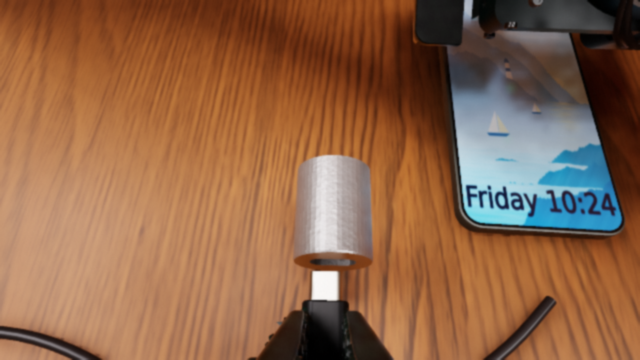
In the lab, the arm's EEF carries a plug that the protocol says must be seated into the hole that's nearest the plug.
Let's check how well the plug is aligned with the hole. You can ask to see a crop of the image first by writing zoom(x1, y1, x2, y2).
zoom(230, 180, 410, 360)
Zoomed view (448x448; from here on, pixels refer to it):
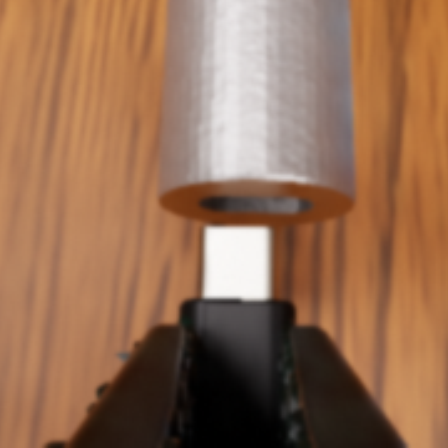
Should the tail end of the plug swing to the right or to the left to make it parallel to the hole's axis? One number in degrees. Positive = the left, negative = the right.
0.4
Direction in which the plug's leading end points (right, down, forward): [0.02, -0.92, 0.40]
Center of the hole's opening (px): [256, 204]
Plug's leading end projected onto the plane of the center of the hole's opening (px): [239, 197]
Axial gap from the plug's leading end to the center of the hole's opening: 3.4 mm
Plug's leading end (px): [238, 228]
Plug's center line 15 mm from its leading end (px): [236, 380]
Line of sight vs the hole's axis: 76.5°
